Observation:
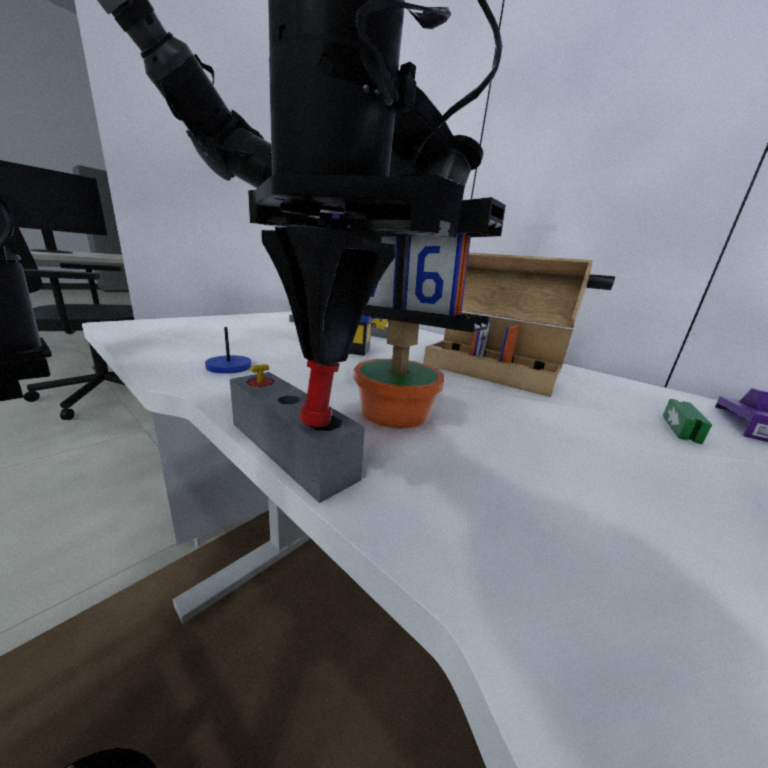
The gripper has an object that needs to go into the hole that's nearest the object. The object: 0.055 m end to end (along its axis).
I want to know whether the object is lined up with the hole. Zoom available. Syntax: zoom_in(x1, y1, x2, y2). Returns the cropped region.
zoom_in(260, 340, 360, 440)
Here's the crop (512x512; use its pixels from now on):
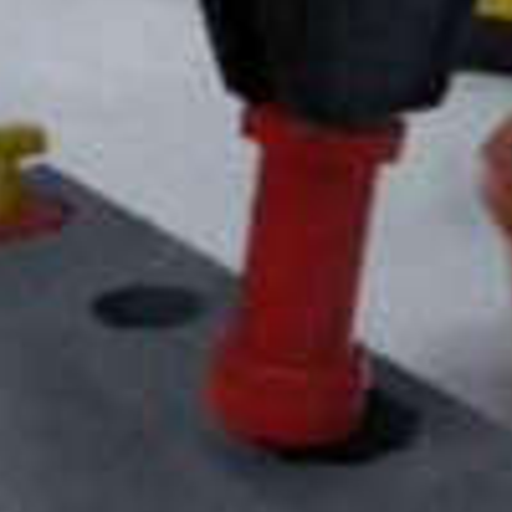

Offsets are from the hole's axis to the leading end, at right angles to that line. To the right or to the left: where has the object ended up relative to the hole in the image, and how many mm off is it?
To the left, 6.6 mm

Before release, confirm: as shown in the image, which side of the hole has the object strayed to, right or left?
Left

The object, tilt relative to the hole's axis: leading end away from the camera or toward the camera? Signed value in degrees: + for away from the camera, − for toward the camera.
-4

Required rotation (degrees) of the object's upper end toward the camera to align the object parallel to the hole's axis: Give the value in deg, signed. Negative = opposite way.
4

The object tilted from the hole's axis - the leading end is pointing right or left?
Left

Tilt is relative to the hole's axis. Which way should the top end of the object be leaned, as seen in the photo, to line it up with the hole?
Left

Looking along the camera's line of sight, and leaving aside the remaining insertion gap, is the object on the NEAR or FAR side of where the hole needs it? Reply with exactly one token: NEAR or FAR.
NEAR

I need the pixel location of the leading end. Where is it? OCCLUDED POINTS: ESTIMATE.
[282, 415]

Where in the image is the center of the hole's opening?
[334, 423]

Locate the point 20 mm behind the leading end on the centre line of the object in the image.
[304, 267]

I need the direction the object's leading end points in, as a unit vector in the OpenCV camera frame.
[-0.19, 0.95, 0.26]

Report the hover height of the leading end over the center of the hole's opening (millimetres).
3.4

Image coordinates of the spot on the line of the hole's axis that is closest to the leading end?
[335, 400]

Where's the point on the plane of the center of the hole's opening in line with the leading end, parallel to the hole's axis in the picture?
[282, 439]
